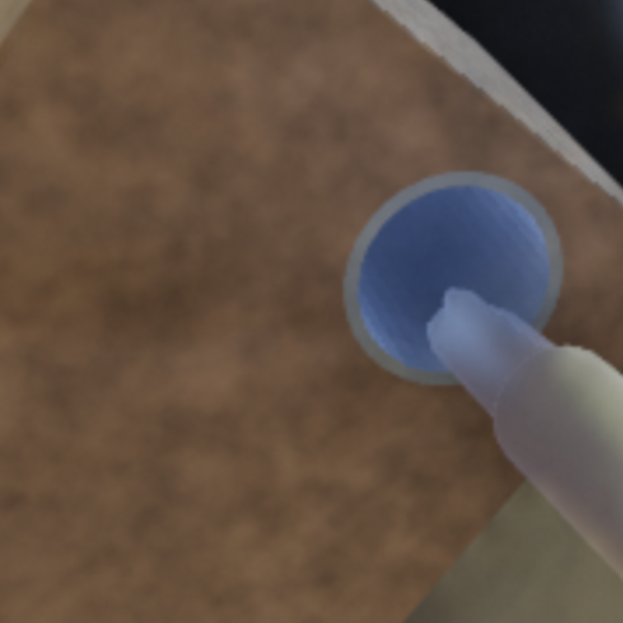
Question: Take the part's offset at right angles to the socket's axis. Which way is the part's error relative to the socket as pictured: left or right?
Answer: Left
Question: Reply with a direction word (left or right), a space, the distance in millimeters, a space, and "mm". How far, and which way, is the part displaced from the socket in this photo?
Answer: left 0.8 mm
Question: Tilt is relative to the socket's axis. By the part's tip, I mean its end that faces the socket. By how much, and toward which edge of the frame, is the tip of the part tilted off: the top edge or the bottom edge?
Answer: 8° toward the bottom edge
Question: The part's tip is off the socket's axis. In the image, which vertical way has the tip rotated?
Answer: Down
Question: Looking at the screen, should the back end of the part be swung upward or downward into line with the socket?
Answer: downward
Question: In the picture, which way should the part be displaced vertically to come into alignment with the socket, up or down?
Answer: Up
